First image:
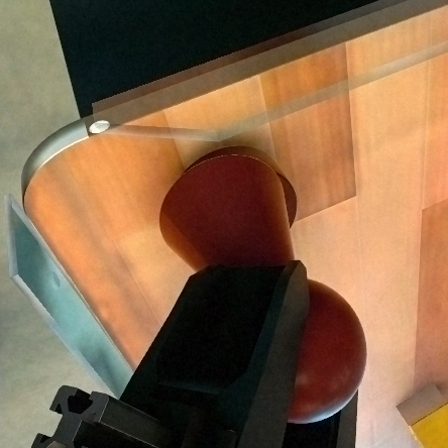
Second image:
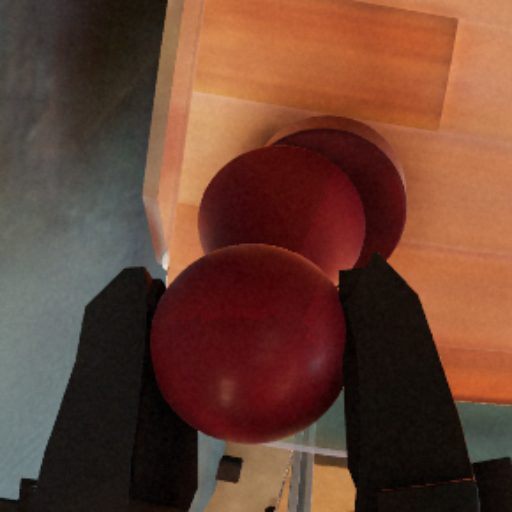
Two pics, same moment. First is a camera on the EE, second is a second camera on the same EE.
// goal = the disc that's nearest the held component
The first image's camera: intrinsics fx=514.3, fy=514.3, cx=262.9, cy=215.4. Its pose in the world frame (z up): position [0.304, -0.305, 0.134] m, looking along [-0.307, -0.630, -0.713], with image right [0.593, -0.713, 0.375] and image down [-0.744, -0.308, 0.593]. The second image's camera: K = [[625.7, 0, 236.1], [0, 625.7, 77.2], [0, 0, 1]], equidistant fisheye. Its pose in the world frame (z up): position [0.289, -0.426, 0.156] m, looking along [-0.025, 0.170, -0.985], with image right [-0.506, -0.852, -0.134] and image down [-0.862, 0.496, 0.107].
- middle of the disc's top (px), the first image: (241, 223)
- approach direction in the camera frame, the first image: [-0.37, -0.59, 0.71]
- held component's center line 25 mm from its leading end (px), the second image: (271, 268)

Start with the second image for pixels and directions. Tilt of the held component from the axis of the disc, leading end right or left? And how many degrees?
1° right
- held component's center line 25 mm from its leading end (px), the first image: (251, 263)
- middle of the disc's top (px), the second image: (321, 213)
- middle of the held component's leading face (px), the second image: (281, 225)

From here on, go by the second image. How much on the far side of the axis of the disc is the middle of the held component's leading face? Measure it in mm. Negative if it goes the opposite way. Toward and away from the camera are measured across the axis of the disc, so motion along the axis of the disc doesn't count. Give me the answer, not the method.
4

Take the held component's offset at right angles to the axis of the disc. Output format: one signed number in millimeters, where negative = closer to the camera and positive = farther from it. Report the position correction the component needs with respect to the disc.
-4
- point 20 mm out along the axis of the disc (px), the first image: (264, 264)
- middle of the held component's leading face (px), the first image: (222, 209)
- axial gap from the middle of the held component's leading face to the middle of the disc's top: 0 mm
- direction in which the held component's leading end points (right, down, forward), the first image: [-0.37, -0.59, 0.72]
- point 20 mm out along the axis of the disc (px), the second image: (321, 244)
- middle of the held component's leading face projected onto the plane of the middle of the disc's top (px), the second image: (281, 224)
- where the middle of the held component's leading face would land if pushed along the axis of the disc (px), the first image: (221, 208)
